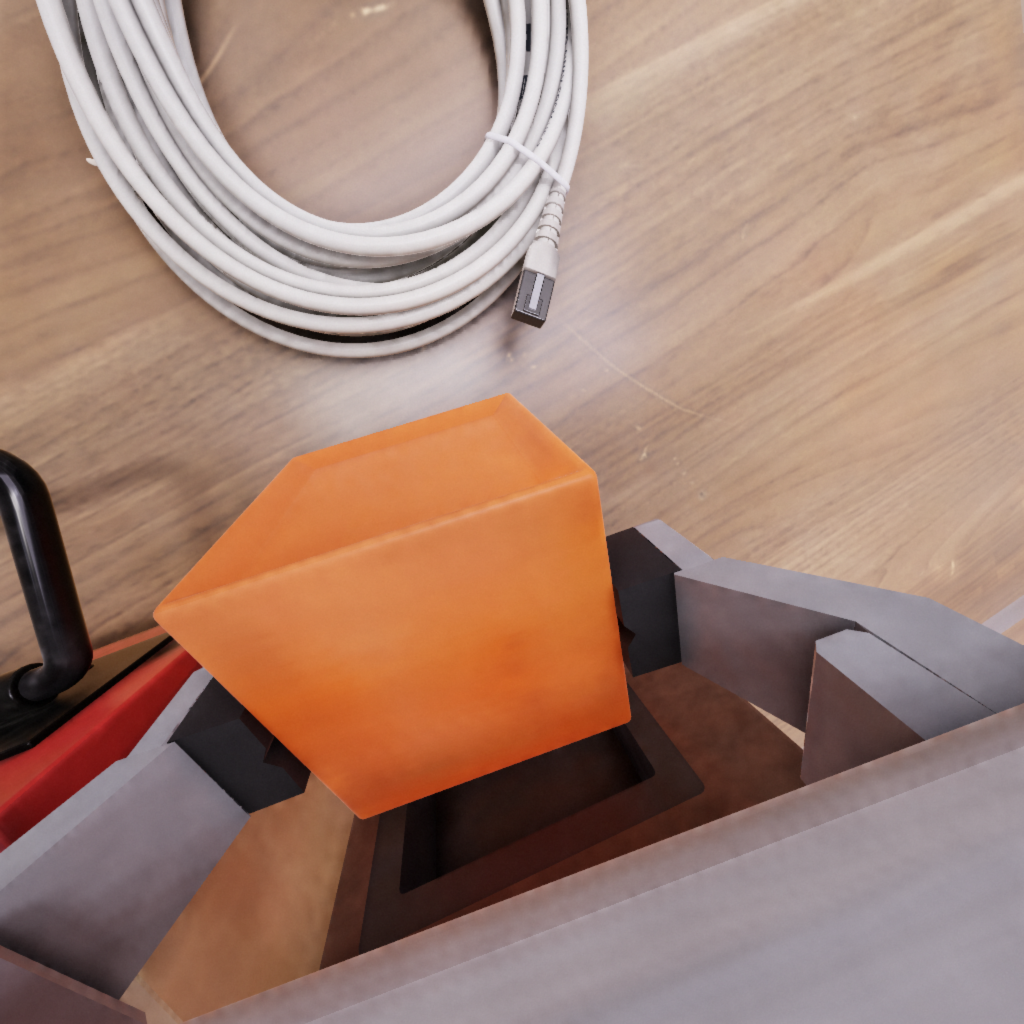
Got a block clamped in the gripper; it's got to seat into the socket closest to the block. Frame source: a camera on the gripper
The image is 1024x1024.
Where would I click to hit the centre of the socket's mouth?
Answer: [509, 728]

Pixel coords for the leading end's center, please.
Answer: [481, 659]

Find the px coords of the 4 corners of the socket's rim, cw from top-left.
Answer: [416, 700], [569, 636], [657, 774], [398, 896]

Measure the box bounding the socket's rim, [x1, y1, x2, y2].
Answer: [398, 636, 657, 896]

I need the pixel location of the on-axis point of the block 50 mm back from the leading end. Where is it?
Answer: [403, 481]

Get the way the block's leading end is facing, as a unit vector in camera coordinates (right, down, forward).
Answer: [0.24, 0.83, 0.50]

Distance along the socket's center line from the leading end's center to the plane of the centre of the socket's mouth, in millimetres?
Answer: 23.1 mm

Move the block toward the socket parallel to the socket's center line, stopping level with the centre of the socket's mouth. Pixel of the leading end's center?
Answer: [510, 731]

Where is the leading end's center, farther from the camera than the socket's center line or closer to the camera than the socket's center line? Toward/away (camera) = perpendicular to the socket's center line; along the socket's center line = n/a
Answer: closer

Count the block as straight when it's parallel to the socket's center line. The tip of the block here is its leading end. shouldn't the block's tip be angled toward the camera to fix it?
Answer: yes

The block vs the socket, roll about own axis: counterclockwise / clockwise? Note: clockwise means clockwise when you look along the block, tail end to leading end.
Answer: clockwise

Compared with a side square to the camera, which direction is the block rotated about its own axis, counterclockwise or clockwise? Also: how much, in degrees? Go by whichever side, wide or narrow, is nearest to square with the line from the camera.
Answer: clockwise, 11°
